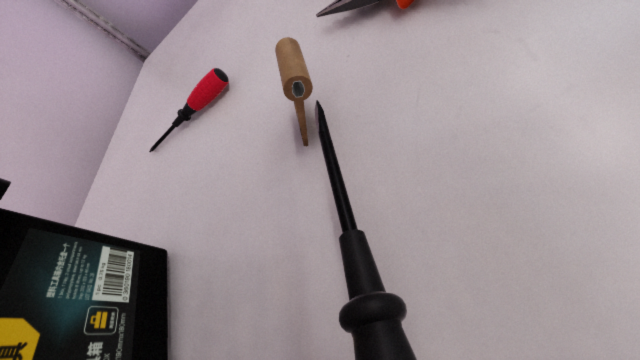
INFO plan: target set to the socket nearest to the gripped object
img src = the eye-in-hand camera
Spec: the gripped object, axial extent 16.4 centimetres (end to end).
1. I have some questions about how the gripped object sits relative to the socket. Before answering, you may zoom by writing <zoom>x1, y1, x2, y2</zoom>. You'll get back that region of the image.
<zoom>240, 0, 410, 170</zoom>
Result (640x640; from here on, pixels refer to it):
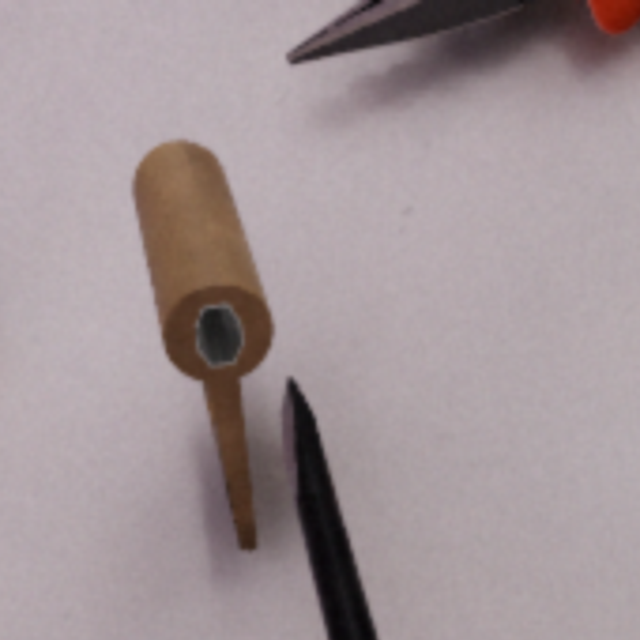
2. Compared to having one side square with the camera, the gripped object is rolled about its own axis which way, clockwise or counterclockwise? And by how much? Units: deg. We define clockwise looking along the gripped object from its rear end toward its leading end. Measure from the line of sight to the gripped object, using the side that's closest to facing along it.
Clockwise, 24°
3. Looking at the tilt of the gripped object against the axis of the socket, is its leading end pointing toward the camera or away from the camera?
Away
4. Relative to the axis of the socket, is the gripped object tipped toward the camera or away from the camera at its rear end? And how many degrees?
Toward, 4°
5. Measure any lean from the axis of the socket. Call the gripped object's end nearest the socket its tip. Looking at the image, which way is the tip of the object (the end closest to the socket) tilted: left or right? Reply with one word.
right
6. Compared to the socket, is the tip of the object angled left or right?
Right.
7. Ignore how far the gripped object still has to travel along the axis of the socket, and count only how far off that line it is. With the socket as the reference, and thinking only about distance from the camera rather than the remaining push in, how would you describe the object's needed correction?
Further from the camera
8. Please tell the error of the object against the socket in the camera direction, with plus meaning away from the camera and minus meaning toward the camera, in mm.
-8 mm
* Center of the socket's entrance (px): [219, 336]
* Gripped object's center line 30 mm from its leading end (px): [331, 561]
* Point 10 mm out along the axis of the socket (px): [230, 377]
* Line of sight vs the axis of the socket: 34°
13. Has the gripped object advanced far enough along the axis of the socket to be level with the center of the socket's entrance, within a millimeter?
No
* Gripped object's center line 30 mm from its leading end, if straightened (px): [344, 574]
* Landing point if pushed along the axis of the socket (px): [248, 273]
